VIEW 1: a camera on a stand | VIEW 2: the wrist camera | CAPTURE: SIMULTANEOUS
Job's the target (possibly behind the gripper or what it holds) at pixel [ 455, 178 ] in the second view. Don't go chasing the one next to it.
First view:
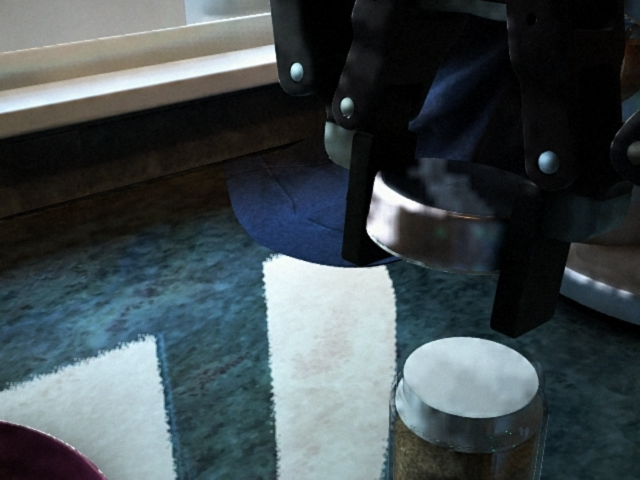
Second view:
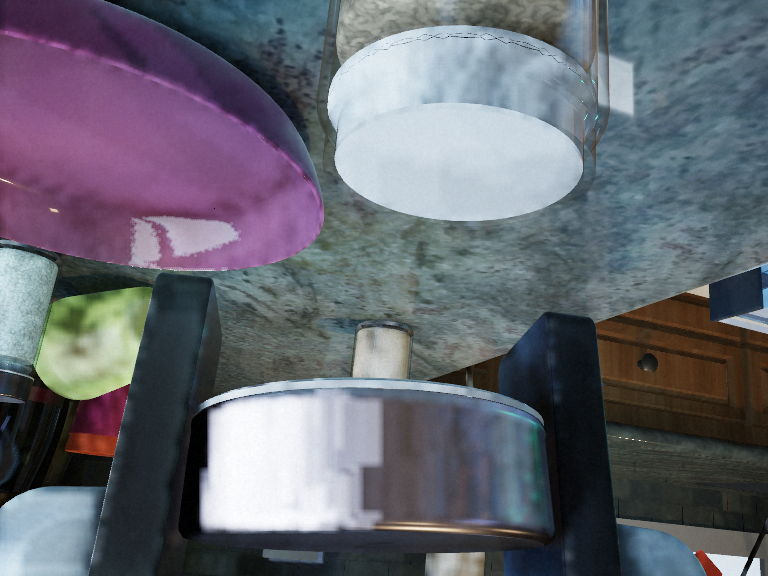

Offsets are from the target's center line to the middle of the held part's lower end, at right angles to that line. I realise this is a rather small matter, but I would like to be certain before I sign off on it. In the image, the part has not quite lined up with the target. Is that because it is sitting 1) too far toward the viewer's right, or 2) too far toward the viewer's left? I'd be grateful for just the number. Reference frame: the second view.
2

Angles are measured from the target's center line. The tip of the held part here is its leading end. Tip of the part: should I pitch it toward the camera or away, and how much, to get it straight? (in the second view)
Toward, 6°

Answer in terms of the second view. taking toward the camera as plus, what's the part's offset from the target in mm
+3 mm

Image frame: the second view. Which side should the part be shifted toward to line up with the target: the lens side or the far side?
the far side

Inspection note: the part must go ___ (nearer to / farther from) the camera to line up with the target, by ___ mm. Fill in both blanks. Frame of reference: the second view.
Farther from, 3 mm

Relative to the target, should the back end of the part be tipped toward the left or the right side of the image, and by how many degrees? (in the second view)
Toward the left side, 5 degrees
